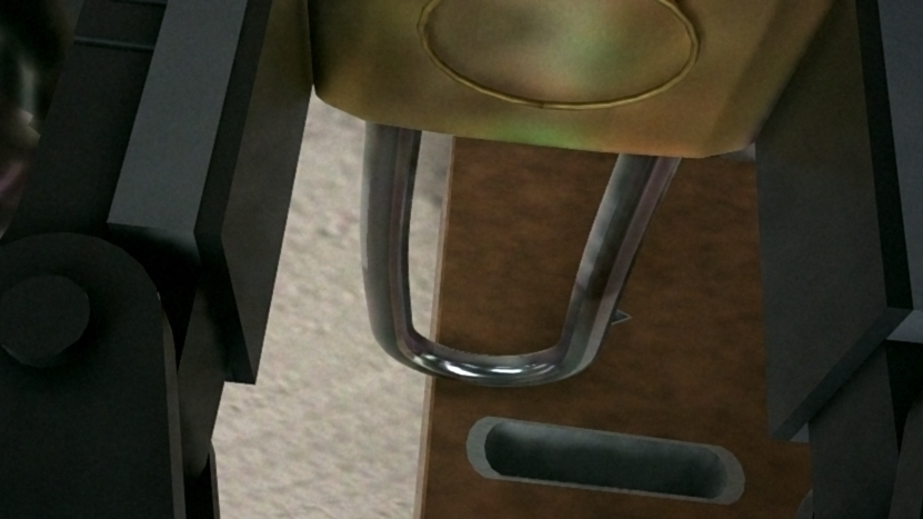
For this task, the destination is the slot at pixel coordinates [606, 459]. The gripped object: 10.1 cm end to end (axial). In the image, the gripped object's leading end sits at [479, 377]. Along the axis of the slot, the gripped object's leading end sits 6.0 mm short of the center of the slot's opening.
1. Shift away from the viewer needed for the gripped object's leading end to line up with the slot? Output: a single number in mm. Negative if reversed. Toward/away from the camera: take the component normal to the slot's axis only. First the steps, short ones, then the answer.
Leading end at [479, 377], slot at [606, 459]
Gap along the axis ≈ 6.0 mm
Pushed straight in, it lands at [474, 401]
Its miss has a component of 16.0 px away from the viewer
Scale that way ≈ 5.49 px/mm
Offset = 16.0 / 5.49 = 2.9 mm
Answer: -2.9
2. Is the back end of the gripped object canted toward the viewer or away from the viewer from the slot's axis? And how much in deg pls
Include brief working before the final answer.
If it were straight, the gripped object would be seen about 38° from end-on
It's seen about 23° from end-on
Its back end leans 38 - 23 = 15° toward the viewer, so its leading end points away from the viewer
Answer: Toward, 15°
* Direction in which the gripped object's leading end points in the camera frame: [-0.06, 0.42, 0.90]
